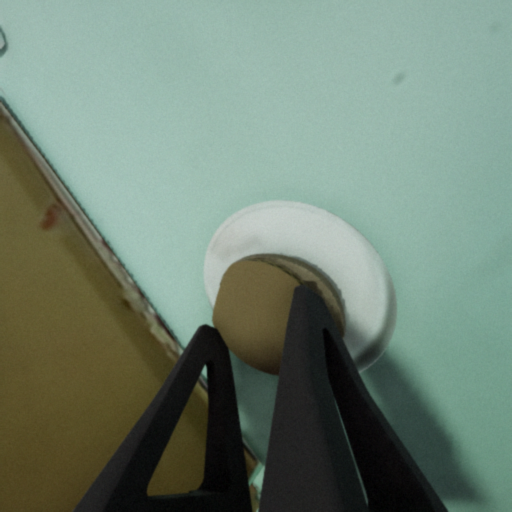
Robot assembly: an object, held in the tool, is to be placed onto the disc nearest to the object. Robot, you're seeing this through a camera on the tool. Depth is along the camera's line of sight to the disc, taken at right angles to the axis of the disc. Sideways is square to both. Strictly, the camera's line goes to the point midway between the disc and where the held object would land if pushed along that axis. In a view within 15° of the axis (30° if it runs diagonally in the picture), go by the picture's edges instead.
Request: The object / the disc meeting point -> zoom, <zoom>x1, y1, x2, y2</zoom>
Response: <zoom>100, 190, 390, 480</zoom>
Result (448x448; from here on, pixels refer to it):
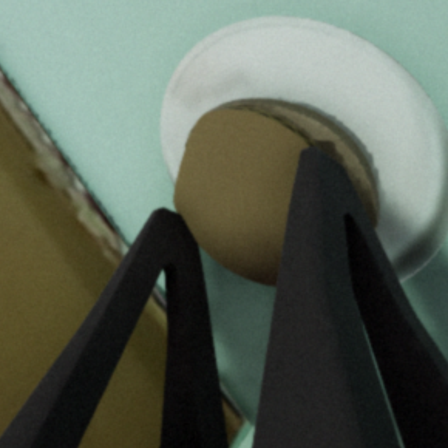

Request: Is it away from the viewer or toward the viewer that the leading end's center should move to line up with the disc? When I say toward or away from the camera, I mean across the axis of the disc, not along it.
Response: toward

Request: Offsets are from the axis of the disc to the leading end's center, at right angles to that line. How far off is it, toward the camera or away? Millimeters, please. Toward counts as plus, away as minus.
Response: -3.3 mm

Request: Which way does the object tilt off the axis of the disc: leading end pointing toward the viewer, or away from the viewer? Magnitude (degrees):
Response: 1° toward

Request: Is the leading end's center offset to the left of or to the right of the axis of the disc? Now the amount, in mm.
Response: 3.2 mm left

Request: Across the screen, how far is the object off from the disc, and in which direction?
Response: 3.2 mm to the left

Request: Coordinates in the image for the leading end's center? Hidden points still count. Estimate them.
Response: [252, 197]

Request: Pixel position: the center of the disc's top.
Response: [269, 195]

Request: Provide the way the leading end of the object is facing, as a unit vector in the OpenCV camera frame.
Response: [0.47, -0.34, 0.81]

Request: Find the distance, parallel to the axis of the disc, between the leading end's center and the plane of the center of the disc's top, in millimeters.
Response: 1.5 mm

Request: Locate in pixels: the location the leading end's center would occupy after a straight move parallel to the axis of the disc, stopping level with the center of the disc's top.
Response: [254, 194]

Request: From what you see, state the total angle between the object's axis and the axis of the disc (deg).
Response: 1
